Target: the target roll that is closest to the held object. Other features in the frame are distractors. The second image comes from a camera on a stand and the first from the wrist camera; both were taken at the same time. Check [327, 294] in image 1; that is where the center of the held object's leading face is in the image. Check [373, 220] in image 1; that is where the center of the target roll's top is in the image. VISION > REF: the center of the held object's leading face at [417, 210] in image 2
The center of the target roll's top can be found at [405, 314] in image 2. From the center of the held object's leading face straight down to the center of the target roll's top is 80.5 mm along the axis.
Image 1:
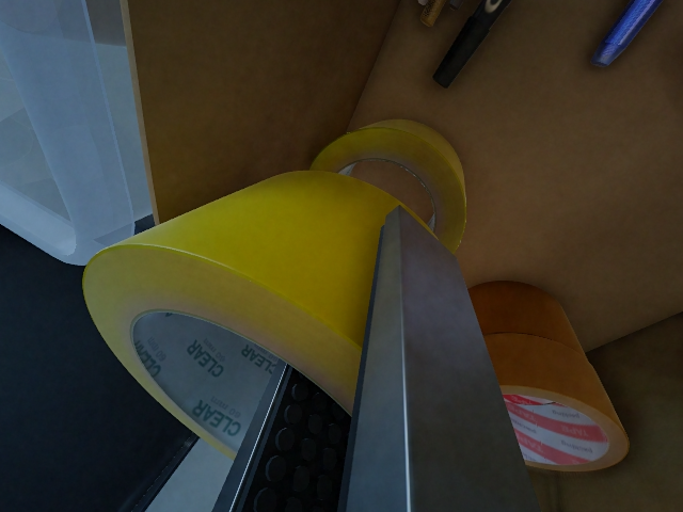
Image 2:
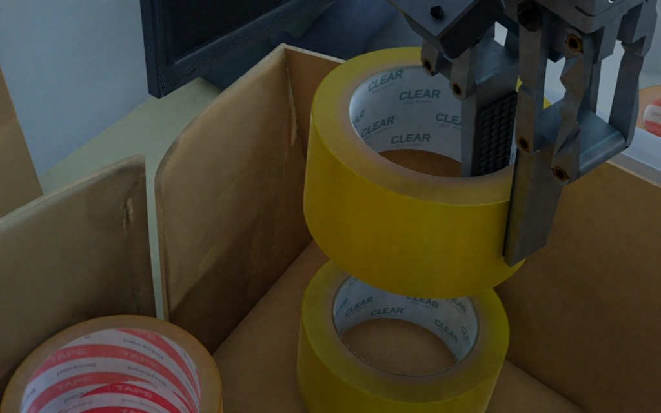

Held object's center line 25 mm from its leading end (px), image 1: [303, 331]
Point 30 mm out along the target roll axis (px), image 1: [361, 238]
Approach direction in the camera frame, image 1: [0.37, -0.51, 0.78]
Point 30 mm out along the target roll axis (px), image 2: [413, 280]
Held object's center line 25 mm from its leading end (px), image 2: [426, 174]
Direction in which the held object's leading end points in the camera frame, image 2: [-0.09, 0.72, 0.69]
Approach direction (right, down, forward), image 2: [-0.07, 0.73, 0.68]
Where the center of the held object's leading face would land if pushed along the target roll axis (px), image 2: [397, 310]
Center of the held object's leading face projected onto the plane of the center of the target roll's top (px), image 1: [371, 226]
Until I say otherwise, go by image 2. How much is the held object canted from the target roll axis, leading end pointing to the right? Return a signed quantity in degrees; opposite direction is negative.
-1.0
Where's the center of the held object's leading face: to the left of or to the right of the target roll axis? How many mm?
5 mm left
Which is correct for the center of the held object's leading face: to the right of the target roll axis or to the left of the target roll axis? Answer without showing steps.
Left
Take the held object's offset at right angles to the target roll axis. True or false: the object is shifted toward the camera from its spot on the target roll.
False
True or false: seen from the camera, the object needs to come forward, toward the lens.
True
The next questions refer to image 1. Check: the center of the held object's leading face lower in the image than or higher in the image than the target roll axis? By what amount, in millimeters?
5 mm lower
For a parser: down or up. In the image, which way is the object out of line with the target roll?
down
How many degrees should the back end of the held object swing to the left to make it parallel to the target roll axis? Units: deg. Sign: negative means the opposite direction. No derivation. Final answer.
0.9
